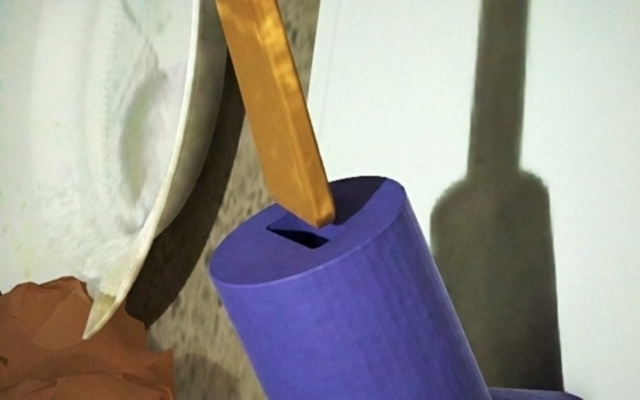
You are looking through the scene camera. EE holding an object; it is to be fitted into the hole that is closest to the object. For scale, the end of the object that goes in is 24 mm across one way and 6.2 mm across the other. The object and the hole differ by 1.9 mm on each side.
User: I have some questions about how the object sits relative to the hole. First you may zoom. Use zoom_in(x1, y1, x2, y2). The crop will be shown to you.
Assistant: zoom_in(20, 0, 400, 380)
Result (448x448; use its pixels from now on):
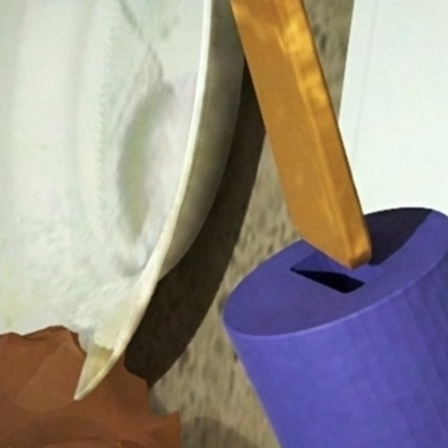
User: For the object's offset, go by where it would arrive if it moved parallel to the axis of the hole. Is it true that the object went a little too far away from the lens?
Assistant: No
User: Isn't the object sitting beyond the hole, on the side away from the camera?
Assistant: No
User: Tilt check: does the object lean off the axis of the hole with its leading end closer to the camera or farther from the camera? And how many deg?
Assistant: farther, 9°
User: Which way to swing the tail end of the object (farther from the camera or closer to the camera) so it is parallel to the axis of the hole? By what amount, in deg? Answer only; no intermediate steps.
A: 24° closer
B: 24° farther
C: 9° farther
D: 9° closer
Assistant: C
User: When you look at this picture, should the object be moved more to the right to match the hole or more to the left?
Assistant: left
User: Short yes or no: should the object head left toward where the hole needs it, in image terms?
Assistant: Yes
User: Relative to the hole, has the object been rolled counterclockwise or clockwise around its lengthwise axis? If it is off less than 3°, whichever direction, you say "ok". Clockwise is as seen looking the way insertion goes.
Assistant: ok
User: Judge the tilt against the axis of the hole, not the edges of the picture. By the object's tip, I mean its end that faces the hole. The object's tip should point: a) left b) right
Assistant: b
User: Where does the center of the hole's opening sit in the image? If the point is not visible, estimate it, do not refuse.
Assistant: (336, 269)
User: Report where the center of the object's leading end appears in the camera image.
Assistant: (335, 249)
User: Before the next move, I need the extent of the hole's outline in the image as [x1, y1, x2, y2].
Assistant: [286, 245, 389, 294]
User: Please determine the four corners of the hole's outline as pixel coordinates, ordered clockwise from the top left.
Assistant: (286, 269), (326, 245), (389, 269), (347, 294)
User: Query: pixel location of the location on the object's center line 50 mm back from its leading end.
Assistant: (272, 26)
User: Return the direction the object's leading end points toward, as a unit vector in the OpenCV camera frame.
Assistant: [0.23, 0.84, 0.49]
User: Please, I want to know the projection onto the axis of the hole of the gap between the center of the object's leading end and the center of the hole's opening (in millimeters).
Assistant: 4 mm
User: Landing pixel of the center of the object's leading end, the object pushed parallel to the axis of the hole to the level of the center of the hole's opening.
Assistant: (344, 268)
